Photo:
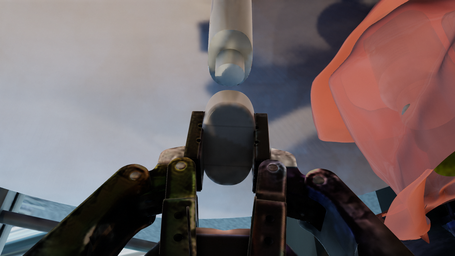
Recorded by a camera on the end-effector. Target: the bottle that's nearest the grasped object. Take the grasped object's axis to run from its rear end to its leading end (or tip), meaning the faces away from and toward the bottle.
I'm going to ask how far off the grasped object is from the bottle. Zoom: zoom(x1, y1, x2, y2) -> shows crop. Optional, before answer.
zoom(140, 40, 300, 200)
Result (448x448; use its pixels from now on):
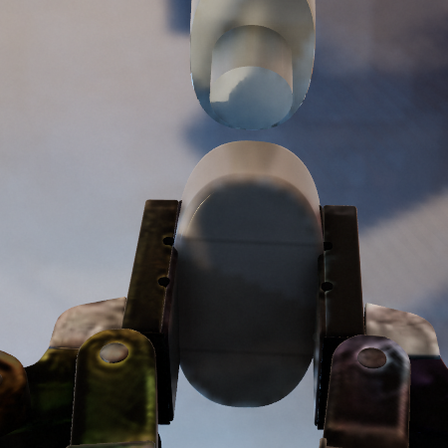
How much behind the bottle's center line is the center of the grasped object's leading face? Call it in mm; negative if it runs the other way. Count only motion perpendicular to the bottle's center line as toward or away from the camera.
3.5
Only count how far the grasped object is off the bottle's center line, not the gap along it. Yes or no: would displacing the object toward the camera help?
Yes
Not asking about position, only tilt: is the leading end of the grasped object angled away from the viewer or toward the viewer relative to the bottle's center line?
Away
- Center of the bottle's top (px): (251, 98)
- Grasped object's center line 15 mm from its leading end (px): (246, 285)
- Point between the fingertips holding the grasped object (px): (248, 244)
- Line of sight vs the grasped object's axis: 23 degrees
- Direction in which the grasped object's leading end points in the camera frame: [0.02, -0.38, 0.93]
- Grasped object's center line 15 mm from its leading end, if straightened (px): (246, 315)
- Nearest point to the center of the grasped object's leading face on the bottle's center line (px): (246, 241)
